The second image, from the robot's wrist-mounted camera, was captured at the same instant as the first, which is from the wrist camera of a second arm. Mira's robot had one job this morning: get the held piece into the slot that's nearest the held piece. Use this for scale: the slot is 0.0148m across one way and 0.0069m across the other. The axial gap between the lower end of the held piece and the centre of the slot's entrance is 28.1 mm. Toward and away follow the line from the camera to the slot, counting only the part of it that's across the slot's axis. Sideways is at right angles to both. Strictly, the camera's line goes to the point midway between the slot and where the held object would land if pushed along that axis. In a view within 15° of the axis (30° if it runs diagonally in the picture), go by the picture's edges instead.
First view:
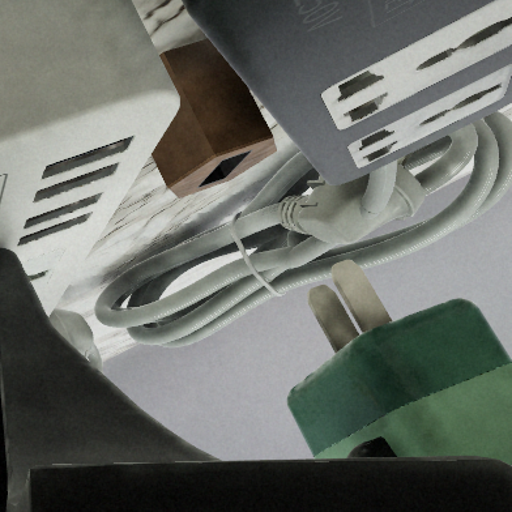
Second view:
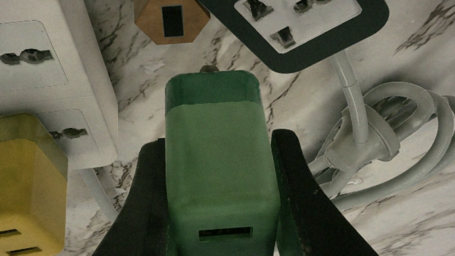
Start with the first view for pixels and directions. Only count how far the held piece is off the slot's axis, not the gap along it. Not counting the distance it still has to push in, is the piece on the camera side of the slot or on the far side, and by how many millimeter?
On the far side, 4.7 mm.

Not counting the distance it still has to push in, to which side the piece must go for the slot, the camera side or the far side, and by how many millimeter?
To the camera side, 4.7 mm.

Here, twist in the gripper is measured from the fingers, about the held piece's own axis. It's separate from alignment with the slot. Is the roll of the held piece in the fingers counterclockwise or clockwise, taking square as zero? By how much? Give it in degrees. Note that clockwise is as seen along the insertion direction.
clockwise, 1 degree

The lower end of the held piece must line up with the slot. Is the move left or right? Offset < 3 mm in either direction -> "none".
left

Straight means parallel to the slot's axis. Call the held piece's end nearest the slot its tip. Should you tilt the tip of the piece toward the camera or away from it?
toward

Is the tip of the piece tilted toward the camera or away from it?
away

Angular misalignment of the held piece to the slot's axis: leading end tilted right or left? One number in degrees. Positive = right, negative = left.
-2

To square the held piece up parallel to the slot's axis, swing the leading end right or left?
right

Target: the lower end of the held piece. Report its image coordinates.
(327, 275)

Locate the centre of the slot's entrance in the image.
(223, 169)

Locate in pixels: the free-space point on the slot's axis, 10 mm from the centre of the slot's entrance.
(245, 212)

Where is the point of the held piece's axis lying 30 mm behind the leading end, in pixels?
(406, 413)

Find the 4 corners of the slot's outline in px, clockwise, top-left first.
(222, 160), (251, 150), (225, 177), (197, 187)

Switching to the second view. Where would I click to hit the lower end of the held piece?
(209, 81)

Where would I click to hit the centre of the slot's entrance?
(172, 21)

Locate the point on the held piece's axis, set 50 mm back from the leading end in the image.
(221, 212)

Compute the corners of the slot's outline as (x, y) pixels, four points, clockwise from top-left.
(161, 6), (181, 5), (183, 35), (164, 37)

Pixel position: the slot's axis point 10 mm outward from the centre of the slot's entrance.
(174, 42)

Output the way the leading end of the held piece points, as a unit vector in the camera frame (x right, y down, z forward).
[-0.09, -0.75, 0.66]

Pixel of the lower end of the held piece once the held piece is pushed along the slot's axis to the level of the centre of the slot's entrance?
(201, 19)

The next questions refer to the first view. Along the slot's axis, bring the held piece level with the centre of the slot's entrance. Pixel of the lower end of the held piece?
(264, 154)
